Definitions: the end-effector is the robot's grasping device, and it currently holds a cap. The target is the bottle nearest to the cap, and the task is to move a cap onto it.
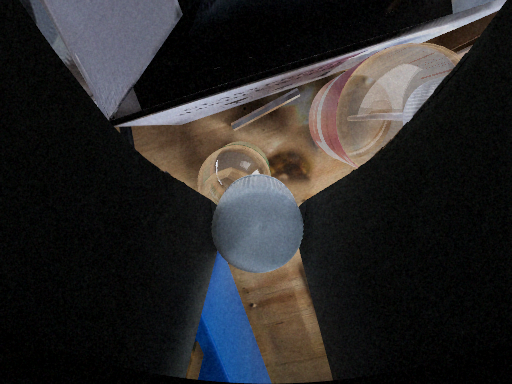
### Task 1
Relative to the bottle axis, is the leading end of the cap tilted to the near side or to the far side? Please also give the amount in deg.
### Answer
far side, 1 degree
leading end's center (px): (257,211)
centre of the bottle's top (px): (225,203)
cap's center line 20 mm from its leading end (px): (257,228)
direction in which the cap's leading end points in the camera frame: [0.01, -0.22, 0.97]
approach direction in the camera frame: [0.01, -0.25, 0.97]
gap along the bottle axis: 10.0 mm
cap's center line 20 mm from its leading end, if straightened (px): (256,230)
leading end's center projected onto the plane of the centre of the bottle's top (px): (257,204)
